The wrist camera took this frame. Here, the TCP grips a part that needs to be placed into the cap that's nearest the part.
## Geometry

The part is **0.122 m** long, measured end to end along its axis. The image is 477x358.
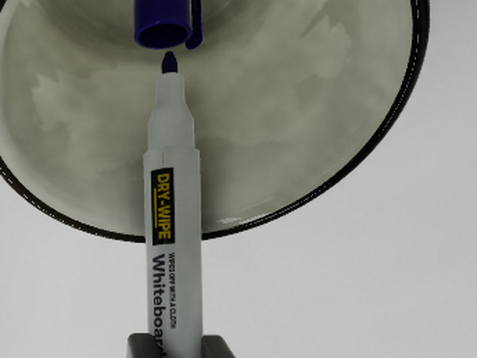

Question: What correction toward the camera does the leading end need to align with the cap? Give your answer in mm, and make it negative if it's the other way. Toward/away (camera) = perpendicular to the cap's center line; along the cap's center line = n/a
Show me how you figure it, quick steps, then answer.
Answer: Leading end at [169, 51], cap at [162, 36]
Gap along the axis ≈ 3.2 mm
Pushed straight in, it lands at [168, 39]
Its miss has a component of 4.0 px away from the camera
Scale that way ≈ 1.76 px/mm
Offset = 4.0 / 1.76 = 2.3 mm
So: 2.3

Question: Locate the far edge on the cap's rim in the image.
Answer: [163, 47]

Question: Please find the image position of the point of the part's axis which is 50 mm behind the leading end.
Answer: [173, 232]

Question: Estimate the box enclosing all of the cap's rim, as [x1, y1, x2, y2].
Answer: [138, 23, 187, 47]

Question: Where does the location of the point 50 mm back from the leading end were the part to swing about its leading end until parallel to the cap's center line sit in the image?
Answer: [173, 232]

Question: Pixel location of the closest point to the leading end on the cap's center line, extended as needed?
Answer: [163, 47]

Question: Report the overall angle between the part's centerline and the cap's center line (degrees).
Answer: 0°
